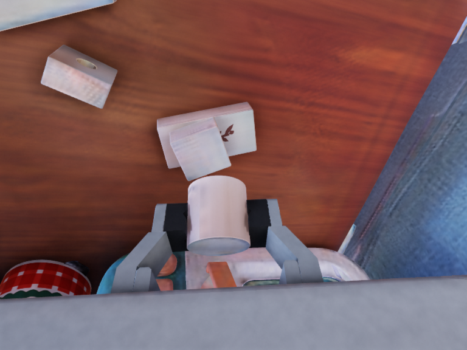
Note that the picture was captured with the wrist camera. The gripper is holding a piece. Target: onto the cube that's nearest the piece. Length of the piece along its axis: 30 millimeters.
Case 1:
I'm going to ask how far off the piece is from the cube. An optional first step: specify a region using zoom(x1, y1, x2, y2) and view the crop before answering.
zoom(100, 90, 290, 280)
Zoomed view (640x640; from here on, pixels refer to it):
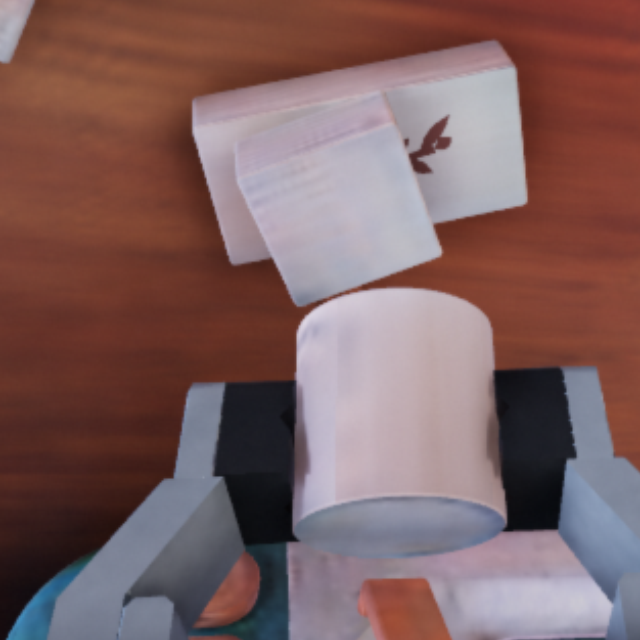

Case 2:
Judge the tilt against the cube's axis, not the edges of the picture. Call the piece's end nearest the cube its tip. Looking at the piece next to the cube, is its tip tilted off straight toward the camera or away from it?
Its tip is tilted off toward the camera.

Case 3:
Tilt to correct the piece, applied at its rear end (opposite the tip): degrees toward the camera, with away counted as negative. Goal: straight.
25°

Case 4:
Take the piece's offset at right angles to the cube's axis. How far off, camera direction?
1.0 mm too close to the camera.

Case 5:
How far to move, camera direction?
1.0 mm away from the camera.

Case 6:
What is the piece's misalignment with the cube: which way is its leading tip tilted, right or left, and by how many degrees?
Right, 12 degrees

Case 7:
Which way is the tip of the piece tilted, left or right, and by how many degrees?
Right, 12 degrees
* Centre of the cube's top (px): (344, 220)
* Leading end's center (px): (395, 334)
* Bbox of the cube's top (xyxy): [233, 120, 445, 310]
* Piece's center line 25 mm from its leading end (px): (399, 496)
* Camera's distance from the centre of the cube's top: 18.7 cm
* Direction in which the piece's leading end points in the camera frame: [-0.05, -0.87, 0.50]

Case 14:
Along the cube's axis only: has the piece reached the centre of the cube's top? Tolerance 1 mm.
No
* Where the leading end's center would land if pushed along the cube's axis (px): (361, 210)
